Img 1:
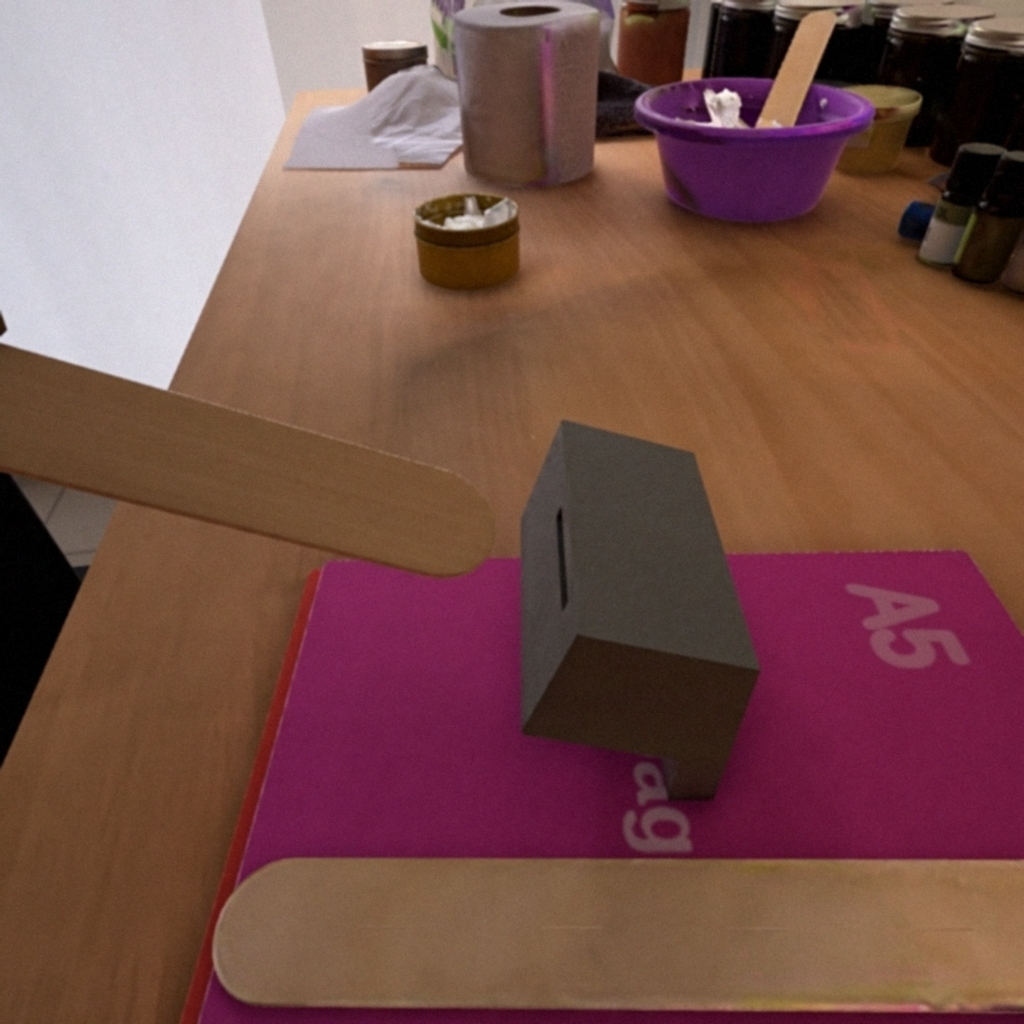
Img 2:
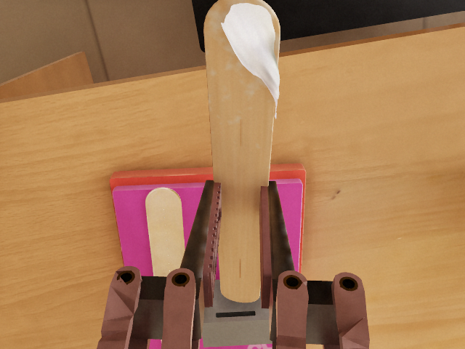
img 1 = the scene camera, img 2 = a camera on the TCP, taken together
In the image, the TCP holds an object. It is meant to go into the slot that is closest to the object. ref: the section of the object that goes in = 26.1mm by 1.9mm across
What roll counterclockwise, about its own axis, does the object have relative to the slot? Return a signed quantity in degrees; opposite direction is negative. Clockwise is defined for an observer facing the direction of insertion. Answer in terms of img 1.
-11.7
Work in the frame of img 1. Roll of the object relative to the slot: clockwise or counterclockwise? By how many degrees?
11.7 degrees clockwise
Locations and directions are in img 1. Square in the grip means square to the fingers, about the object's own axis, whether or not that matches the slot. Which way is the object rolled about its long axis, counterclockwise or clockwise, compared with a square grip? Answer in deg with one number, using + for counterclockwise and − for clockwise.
-6.5
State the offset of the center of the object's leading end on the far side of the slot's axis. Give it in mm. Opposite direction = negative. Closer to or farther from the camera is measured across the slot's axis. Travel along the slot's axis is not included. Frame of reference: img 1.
3.3
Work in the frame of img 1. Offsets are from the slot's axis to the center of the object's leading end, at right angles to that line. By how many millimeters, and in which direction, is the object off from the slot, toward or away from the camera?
3.3 mm away from the camera
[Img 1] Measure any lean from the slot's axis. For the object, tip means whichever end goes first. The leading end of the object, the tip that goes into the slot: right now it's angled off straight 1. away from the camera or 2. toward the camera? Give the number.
1
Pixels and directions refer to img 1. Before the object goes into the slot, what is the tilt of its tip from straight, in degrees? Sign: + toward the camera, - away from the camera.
-3.1°
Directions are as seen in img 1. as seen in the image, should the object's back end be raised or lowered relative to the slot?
it should be lowered.
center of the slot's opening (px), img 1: (561, 556)
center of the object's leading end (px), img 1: (494, 536)
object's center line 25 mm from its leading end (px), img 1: (376, 504)
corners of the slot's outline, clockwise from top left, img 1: (561, 504), (568, 602), (561, 614), (556, 516)
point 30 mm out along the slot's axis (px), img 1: (418, 525)
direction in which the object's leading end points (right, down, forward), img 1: [0.93, 0.27, 0.24]
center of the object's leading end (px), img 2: (239, 301)
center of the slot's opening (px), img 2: (235, 314)
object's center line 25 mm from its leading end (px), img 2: (240, 282)
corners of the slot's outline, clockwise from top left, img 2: (215, 312), (255, 310), (255, 315), (215, 317)
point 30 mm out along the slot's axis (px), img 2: (235, 290)
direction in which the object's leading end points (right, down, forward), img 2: [0.00, 0.69, 0.72]
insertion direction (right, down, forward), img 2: [0.01, 0.75, 0.67]
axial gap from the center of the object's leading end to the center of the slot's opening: 13.9 mm
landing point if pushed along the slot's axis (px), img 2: (239, 312)
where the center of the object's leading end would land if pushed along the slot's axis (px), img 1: (558, 550)
